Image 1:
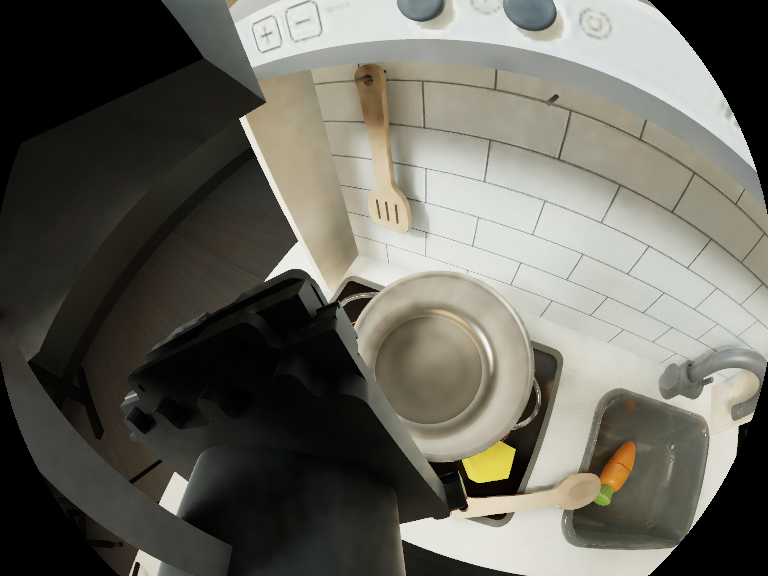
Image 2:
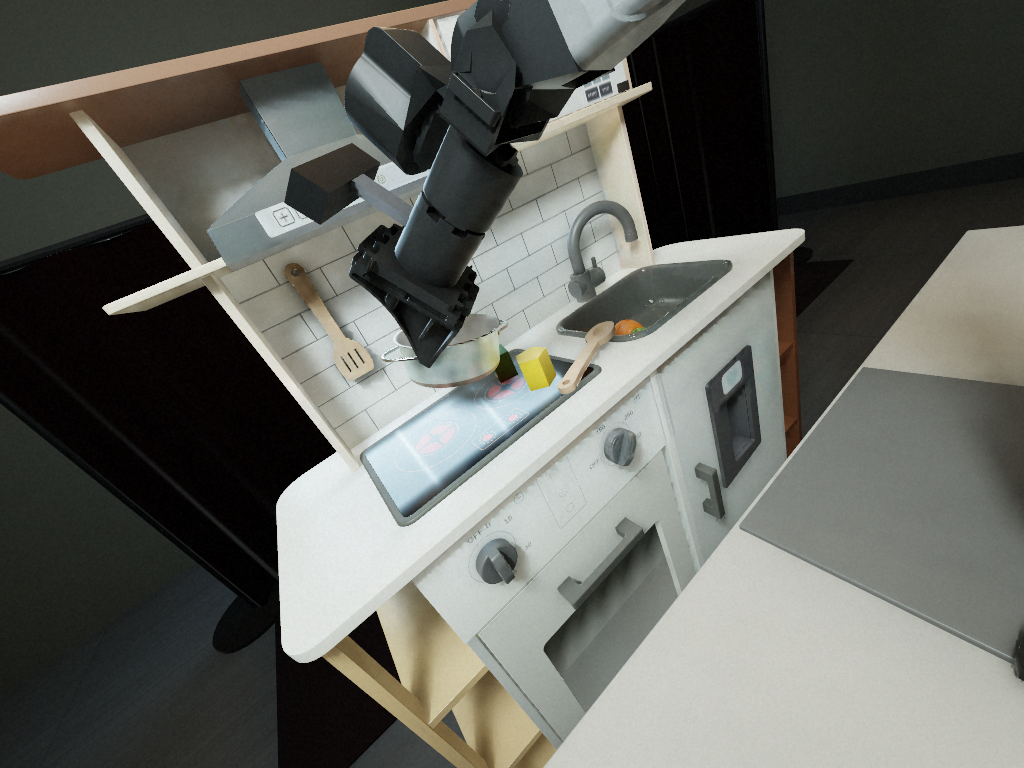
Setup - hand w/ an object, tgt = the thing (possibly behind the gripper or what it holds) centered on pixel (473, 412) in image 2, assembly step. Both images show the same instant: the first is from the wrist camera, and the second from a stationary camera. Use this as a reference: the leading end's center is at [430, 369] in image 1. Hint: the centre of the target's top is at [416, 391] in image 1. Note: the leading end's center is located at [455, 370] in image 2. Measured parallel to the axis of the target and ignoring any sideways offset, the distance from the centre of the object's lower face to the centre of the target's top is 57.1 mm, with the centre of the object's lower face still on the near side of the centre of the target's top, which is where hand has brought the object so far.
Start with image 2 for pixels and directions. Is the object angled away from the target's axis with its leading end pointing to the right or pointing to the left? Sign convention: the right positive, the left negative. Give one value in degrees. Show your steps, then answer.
Leading end at [455, 370]
30 mm back along its center line: [450, 347]
If it were straight, that would be at [444, 349]
The difference has a component of 6.8 px to the right
At about 0.86 px/mm, that's 6.8 / 0.86 = 7.9 mm
Its tail end leans asin(7.9 / 30) = 15° that way, so its leading end points to the left
=> -15

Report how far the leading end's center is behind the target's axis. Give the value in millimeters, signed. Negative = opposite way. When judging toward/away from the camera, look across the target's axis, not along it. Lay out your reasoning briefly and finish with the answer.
Image 2: leading end at [455, 370], target at [473, 412]
Image 1: leading end at [430, 369], target at [416, 391]
Let g be the gap along the axis, d the offset away from image 2's camera, and s the offset to the right in image 2
s ≈ 5.1 mm
In image 2 it looks 55.8 mm out along the axis: 0.89 g + 0.46 d = 55.8
In image 1 it looks 11.4 mm across the axis (right is positive): 0.69 d + 0.72 s = 11.4
Solving: g = 56.9 mm, d = 11.2 mm
=> 11.2
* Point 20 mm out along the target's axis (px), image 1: [416, 386]
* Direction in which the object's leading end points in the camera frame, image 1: [-0.04, 0.37, 0.93]
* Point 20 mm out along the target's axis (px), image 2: [466, 400]
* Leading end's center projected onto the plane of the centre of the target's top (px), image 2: [475, 407]
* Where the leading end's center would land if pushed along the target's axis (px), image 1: [428, 386]
